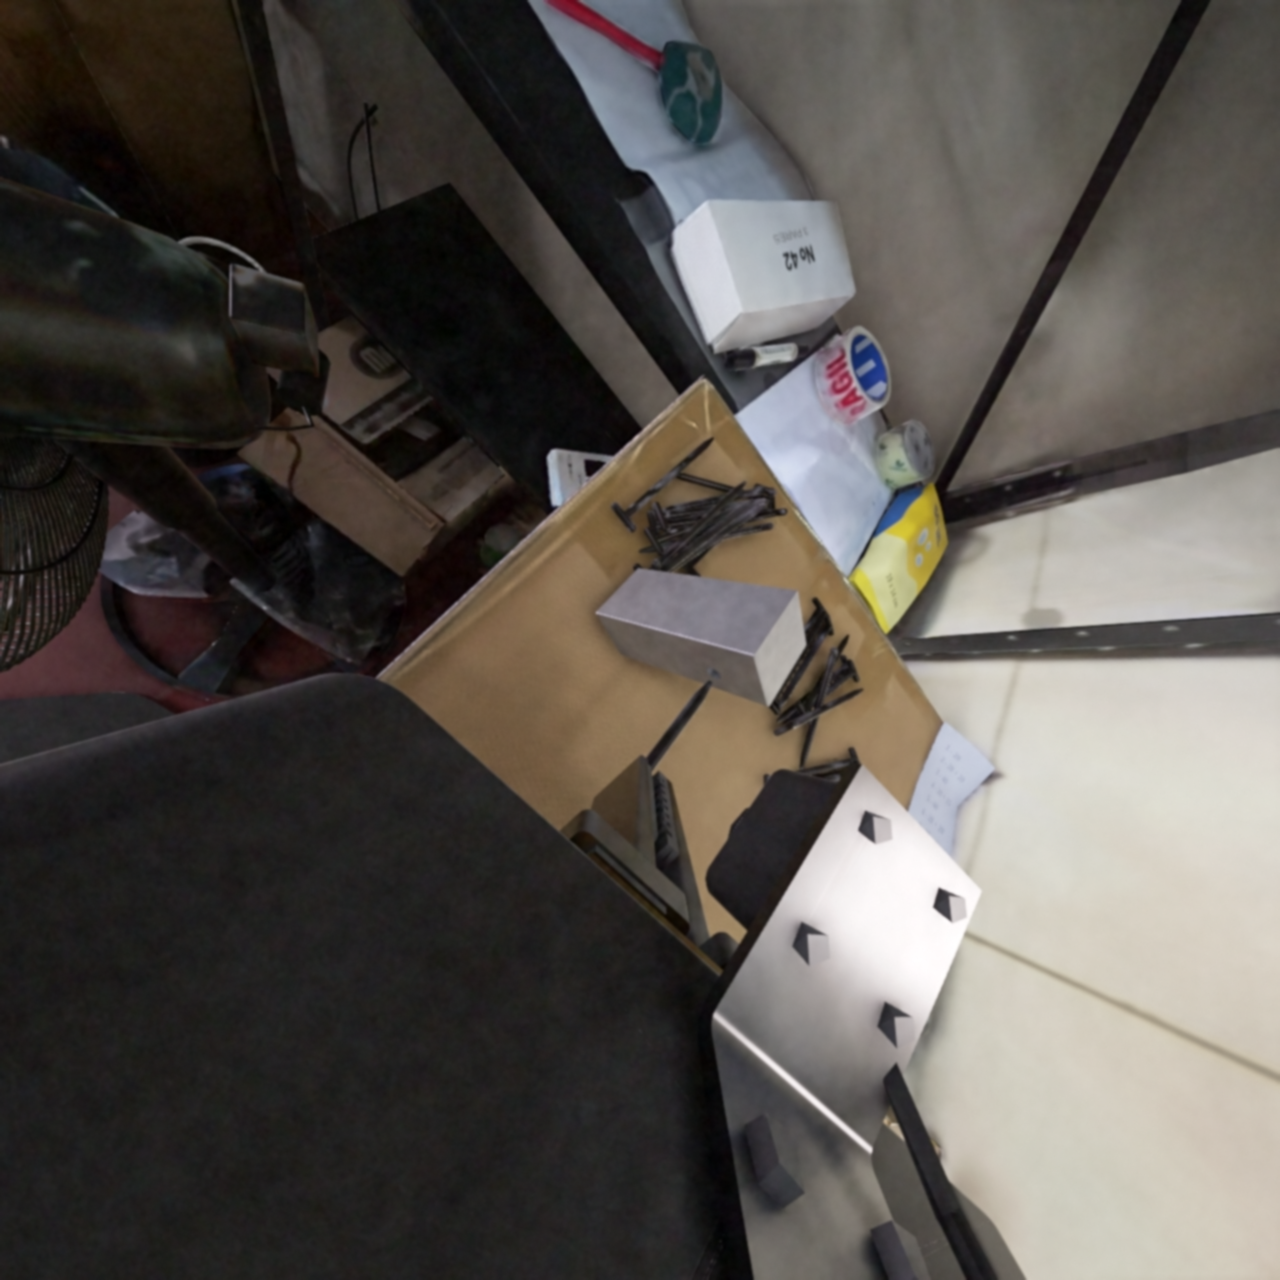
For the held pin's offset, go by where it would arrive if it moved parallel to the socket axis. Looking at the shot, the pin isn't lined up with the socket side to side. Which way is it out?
Right

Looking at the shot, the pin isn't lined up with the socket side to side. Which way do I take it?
Left

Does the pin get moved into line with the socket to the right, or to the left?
left

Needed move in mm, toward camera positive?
-4.2 mm

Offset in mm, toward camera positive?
4.2 mm

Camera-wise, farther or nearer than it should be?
Nearer
